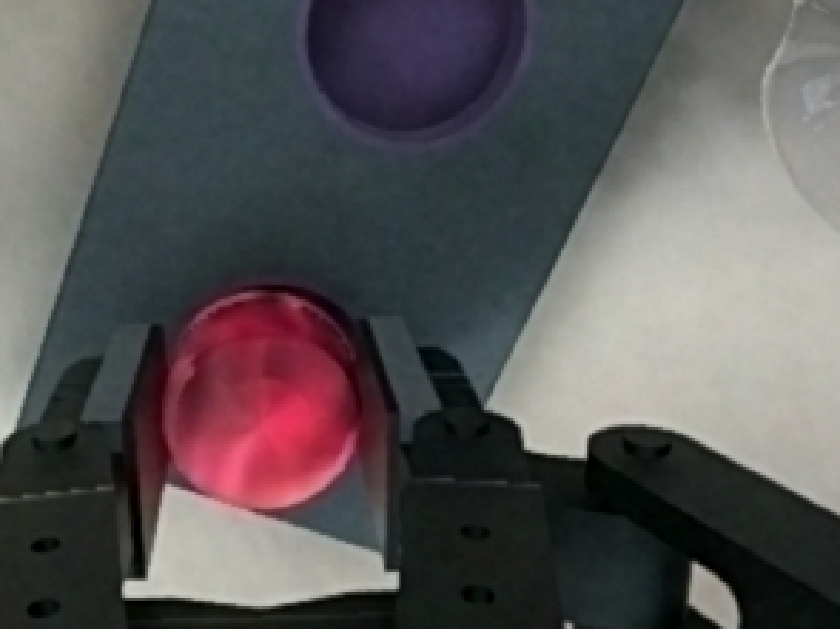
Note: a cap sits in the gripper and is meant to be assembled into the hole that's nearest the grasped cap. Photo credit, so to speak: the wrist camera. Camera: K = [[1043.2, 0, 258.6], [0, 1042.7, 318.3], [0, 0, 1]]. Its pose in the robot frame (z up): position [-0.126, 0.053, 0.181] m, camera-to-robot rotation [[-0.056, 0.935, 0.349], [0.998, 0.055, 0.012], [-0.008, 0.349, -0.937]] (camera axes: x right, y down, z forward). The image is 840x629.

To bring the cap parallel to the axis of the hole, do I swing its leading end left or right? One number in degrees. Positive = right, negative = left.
0

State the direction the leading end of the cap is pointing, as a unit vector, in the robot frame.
[0.00, 0.00, -1.00]

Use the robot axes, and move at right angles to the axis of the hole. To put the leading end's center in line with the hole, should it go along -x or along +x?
+x

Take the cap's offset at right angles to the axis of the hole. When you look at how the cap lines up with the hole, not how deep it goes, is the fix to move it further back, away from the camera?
Yes

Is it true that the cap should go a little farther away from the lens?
Yes

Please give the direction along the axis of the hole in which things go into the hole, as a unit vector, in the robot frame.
[0.00, 0.00, -1.00]

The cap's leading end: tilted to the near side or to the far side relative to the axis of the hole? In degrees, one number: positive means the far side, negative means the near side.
0

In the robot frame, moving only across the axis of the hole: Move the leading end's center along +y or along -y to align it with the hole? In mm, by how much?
2 mm +y

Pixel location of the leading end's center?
(262, 380)

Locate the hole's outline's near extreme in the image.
(274, 284)

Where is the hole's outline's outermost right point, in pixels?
(373, 377)

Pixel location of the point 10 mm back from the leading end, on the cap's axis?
(262, 406)

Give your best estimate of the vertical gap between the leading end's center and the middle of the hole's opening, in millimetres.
8

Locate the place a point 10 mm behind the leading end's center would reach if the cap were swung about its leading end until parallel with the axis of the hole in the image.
(261, 406)

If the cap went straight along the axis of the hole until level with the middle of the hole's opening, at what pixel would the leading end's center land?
(262, 361)
